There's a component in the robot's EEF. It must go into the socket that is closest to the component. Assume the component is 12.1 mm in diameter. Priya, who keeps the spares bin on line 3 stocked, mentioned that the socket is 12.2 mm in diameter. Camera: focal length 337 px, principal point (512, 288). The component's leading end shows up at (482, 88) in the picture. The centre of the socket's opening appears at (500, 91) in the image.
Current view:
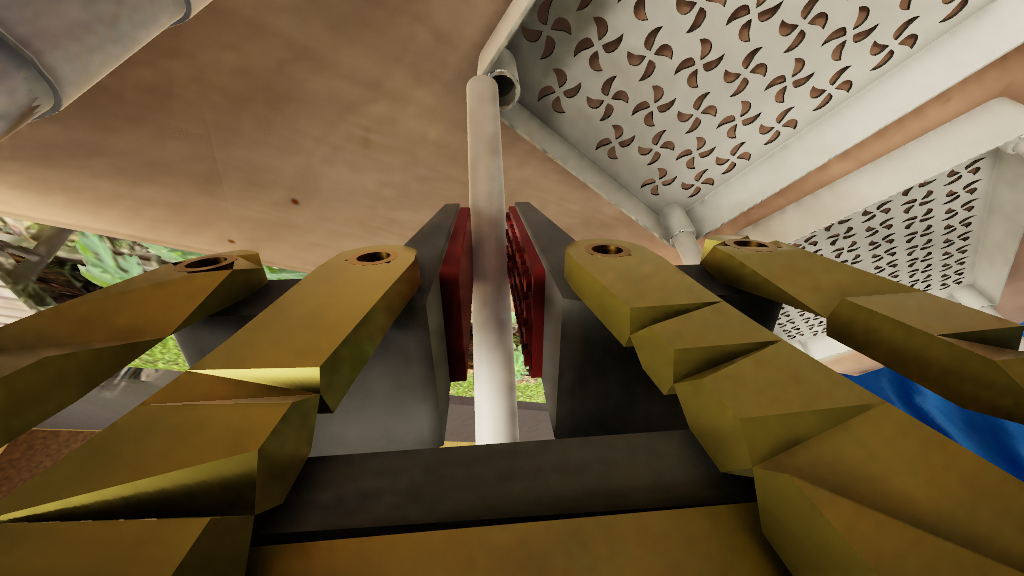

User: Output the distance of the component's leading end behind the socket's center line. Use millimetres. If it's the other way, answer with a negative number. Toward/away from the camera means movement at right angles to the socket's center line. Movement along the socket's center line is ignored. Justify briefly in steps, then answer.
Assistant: Leading end at (482, 88), socket at (500, 91)
Gap along the axis ≈ 7.6 mm
Pushed straight in, it lands at (482, 79)
Its miss has a component of 13.1 px toward the viewer
Scale that way ≈ 2.65 px/mm
Offset = 13.1 / 2.65 = 4.9 mm
=> -4.9
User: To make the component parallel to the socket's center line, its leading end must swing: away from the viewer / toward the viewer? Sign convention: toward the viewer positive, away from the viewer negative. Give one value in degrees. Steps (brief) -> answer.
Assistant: If it were straight, the component would be seen about 23° from end-on
It's seen about 43° from end-on
Its tail end leans 43 - 23 = 20° away from the viewer, so its leading end points toward the viewer
=> -20
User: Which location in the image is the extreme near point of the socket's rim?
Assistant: (500, 75)
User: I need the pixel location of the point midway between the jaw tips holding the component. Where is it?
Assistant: (489, 242)
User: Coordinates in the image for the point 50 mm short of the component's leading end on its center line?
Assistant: (487, 202)
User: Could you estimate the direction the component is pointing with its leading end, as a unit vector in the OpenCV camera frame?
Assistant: [-0.06, -0.96, 0.29]
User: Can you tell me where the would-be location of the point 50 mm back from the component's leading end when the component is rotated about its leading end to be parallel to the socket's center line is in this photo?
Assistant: (484, 164)
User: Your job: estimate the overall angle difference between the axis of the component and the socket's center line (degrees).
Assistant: 20 degrees
